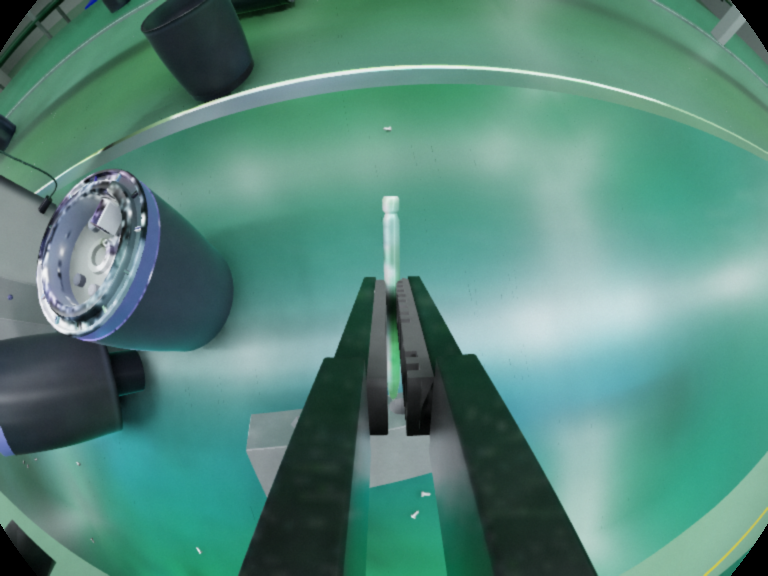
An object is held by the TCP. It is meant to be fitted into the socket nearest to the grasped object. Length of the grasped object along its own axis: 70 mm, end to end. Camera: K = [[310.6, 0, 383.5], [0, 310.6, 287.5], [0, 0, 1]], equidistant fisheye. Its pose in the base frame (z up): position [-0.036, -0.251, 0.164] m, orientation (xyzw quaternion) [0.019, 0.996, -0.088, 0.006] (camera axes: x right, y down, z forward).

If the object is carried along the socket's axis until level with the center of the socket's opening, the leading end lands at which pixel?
(393, 403)
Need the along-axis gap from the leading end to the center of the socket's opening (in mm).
1
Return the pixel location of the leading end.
(393, 401)
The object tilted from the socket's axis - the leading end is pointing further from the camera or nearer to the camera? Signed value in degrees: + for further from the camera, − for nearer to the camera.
0
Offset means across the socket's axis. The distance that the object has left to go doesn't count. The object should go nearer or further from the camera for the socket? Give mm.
Nearer, 2 mm.
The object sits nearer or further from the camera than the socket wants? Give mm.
Further, 2 mm.
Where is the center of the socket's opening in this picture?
(401, 406)
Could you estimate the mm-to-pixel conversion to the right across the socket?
2.8
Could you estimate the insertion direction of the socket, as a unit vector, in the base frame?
[0.00, 0.89, -0.45]
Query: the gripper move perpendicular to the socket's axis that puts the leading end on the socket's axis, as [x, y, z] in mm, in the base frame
[-3.0, 0.8, 1.5]
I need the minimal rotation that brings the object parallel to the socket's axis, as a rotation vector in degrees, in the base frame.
[0, 0, 1]
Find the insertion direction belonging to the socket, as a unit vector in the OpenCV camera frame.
[0.04, 0.96, 0.29]
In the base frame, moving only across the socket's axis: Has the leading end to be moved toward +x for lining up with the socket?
no
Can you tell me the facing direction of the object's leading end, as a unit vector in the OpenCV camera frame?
[0.02, 0.96, 0.29]
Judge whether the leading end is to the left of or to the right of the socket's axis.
left
